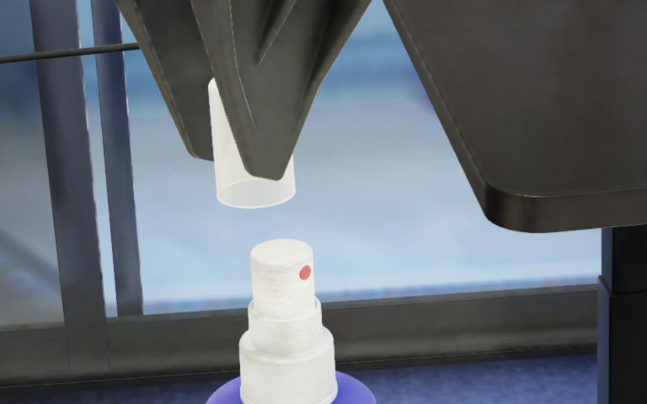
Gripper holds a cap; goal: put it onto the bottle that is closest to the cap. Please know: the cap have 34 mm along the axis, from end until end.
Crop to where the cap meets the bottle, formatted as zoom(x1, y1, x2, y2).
zoom(160, 130, 340, 310)
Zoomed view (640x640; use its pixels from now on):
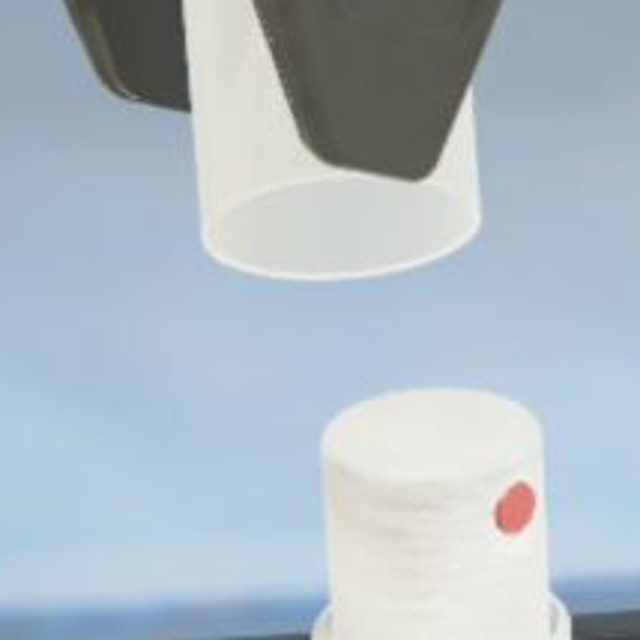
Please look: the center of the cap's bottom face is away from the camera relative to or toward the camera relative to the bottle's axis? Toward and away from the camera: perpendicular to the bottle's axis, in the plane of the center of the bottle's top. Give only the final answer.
Away
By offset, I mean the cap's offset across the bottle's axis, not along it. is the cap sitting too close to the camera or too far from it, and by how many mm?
too far from the camera, 9.7 mm
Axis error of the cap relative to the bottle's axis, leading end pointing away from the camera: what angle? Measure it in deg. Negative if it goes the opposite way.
0
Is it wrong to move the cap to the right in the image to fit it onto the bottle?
No
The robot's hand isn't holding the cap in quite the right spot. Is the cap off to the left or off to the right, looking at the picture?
It's off to the left.
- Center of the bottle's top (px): (430, 428)
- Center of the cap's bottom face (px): (341, 226)
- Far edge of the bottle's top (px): (427, 383)
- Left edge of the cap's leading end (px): (201, 237)
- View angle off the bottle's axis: 66°
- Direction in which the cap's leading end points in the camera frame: [0.06, 0.92, 0.38]
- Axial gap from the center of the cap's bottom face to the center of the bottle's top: 13.6 mm
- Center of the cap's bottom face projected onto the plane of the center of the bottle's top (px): (352, 383)
